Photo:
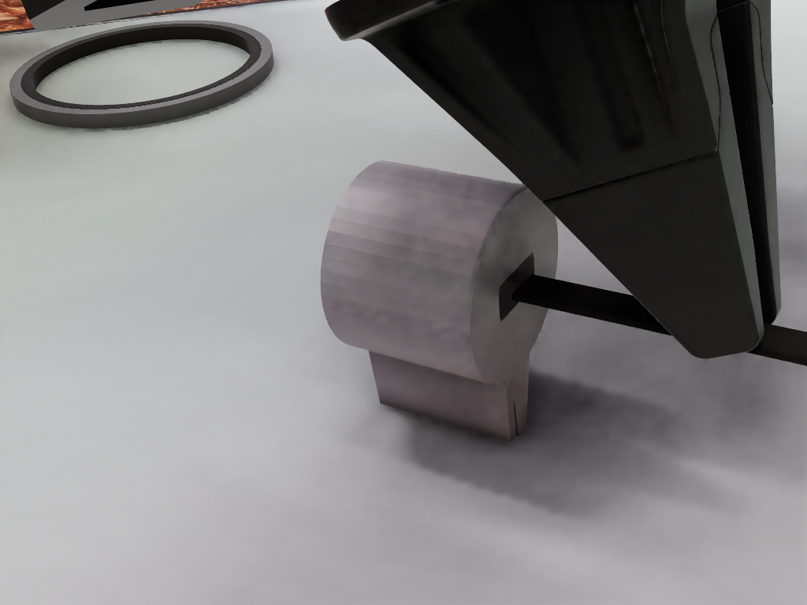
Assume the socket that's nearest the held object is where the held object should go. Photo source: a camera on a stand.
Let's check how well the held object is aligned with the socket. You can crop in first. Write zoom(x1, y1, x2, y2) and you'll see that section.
zoom(450, 190, 680, 420)
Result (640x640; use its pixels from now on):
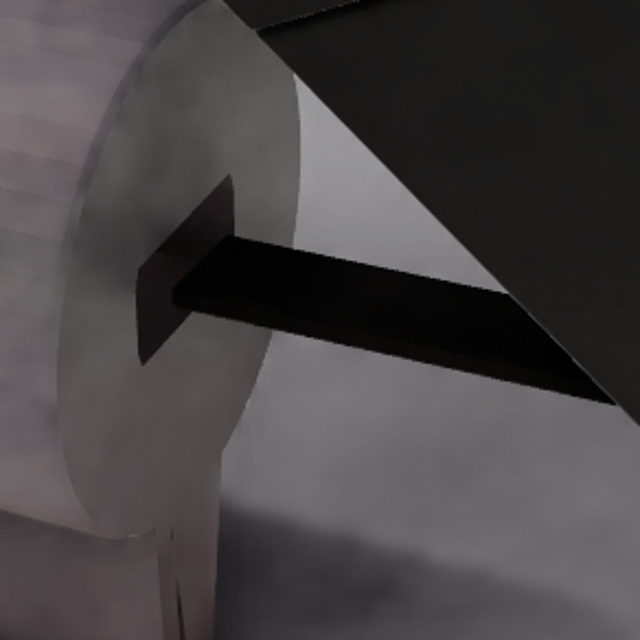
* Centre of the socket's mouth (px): (186, 268)
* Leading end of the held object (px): (197, 269)
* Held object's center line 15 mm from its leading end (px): (422, 318)
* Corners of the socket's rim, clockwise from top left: (233, 168), (235, 264), (138, 371), (134, 272)
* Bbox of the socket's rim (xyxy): [134, 168, 235, 371]
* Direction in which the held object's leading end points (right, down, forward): [-0.87, -0.21, 0.45]
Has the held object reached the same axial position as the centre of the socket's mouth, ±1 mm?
Yes
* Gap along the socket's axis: 0.8 mm
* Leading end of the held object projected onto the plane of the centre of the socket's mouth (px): (186, 267)
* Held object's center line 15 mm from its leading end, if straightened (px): (420, 320)
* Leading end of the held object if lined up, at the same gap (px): (198, 271)
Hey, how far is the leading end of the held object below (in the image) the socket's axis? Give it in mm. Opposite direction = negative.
-0.1
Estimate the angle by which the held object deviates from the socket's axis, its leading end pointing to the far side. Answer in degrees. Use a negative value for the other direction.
-1
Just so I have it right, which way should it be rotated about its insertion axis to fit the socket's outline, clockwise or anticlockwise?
Anticlockwise
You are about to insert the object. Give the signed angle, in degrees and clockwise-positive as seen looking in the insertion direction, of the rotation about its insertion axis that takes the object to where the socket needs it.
-5°
